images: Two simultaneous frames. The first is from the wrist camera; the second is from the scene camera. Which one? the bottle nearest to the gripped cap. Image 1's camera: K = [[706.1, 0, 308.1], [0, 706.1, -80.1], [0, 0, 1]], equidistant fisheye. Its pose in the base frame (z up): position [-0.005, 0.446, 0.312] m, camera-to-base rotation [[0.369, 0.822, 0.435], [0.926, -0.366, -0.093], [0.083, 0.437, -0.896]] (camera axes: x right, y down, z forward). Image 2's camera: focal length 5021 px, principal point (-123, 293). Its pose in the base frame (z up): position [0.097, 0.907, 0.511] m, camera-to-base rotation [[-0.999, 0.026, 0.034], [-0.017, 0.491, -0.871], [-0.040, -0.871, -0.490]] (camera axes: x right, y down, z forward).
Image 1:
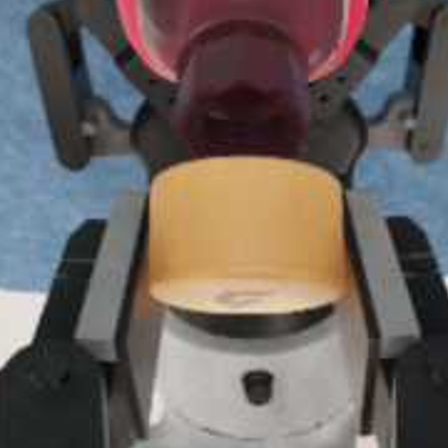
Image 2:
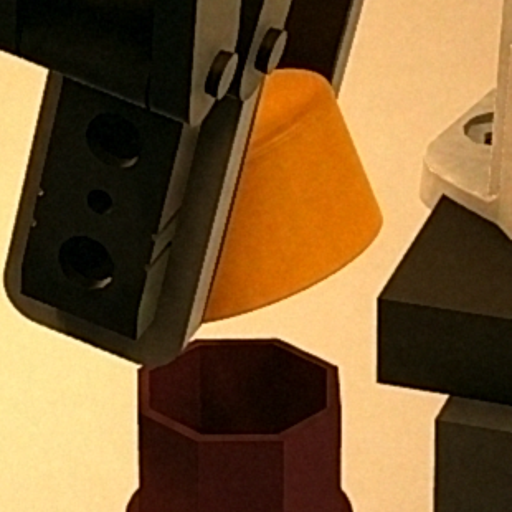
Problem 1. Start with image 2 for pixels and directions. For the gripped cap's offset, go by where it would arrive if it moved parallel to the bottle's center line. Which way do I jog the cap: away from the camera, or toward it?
away
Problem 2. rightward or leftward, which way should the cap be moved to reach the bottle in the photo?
leftward
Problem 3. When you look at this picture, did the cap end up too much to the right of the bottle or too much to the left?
right
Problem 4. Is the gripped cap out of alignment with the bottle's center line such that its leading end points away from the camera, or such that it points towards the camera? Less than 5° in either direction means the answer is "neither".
Towards
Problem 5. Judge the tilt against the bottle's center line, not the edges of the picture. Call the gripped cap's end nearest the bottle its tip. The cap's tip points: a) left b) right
b
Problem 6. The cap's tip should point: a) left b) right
a
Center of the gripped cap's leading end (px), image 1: (246, 191)
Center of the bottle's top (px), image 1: (243, 131)
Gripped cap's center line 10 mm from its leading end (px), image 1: (246, 250)
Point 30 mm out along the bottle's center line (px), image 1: (246, 265)
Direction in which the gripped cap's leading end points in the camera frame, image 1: [-0.04, -0.74, 0.67]
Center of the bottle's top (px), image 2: (238, 388)
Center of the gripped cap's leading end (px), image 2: (257, 264)
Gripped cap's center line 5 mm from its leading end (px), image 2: (242, 225)
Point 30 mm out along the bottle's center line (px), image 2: (237, 157)
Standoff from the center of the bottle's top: 16.9 mm
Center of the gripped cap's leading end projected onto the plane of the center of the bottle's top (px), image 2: (257, 393)
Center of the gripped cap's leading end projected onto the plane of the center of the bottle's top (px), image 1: (244, 121)
